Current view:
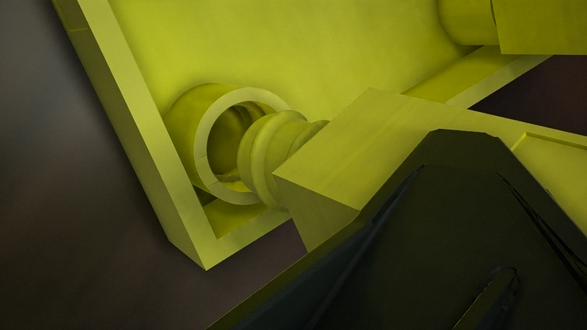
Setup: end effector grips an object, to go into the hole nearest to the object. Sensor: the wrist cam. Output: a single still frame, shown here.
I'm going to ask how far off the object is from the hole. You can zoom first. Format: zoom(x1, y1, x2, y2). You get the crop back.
zoom(100, 0, 400, 300)
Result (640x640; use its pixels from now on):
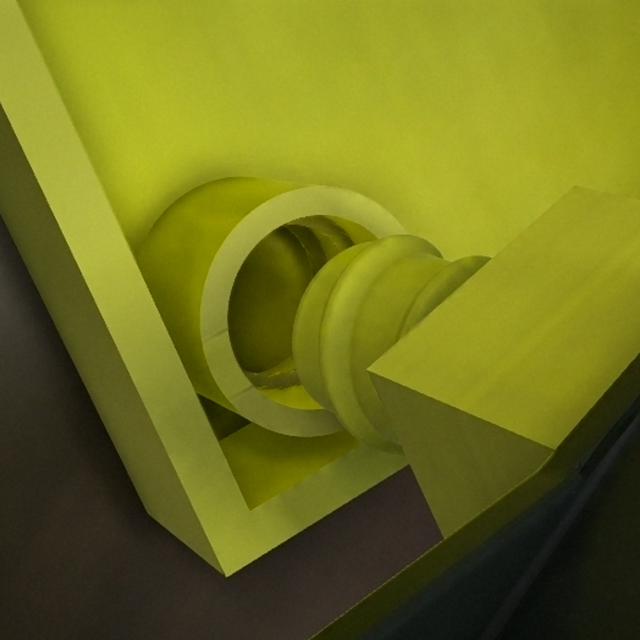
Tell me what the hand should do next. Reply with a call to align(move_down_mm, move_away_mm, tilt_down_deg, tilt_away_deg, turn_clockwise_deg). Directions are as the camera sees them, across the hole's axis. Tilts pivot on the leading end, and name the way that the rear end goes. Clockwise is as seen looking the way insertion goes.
align(-0.1, 2.8, -3, -13, 0)
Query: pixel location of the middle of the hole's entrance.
(319, 313)
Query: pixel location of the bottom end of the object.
(361, 327)
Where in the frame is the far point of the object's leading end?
(422, 345)
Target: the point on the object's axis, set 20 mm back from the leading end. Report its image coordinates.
(483, 374)
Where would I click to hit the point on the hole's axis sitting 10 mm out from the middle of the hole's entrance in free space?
(355, 324)
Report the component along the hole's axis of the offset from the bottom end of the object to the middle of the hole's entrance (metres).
0.017 m
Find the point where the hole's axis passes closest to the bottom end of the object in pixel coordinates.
(382, 332)
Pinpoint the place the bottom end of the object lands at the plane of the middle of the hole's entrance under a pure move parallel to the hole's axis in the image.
(300, 307)
